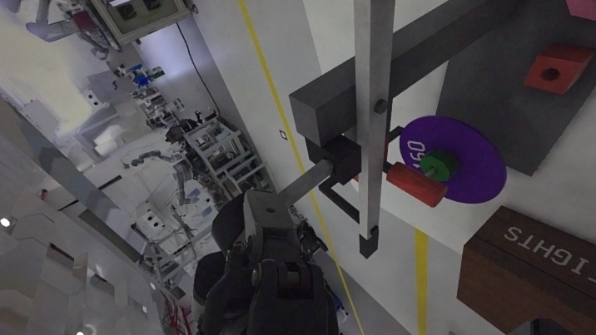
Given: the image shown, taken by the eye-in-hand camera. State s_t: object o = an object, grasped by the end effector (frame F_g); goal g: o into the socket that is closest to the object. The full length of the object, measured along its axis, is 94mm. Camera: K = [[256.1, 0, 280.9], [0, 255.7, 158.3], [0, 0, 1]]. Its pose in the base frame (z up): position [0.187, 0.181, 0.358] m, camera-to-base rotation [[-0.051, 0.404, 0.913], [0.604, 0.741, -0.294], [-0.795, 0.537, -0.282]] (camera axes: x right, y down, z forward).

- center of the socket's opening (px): (329, 164)
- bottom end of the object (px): (330, 163)
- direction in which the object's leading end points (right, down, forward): [0.78, -0.56, 0.29]
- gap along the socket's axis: 2 mm
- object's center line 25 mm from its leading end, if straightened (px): (304, 182)
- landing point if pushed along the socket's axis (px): (333, 161)

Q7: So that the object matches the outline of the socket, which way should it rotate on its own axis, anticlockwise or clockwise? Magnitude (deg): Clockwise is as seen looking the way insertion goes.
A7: Hard to tell from this view: probably between 13° clockwise and 25° anticlockwise. I'd look again from closer, or from another side.

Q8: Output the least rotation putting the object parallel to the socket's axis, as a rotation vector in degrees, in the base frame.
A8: [2, 0, 0]

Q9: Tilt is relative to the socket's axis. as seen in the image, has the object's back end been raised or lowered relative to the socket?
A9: it's been lowered.

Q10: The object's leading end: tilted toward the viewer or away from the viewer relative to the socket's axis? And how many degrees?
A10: 0°

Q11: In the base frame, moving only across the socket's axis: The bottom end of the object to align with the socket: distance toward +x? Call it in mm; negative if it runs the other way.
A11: 9

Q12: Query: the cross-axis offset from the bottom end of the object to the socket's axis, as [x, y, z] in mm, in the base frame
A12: [9.2, -1.8, 0.0]

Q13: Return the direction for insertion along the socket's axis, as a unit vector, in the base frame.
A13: [0.00, 0.00, -1.00]

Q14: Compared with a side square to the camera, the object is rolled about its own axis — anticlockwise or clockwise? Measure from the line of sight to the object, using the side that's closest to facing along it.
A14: anticlockwise

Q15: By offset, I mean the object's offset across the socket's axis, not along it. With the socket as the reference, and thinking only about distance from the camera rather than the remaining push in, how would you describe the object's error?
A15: Closer to the camera than the target
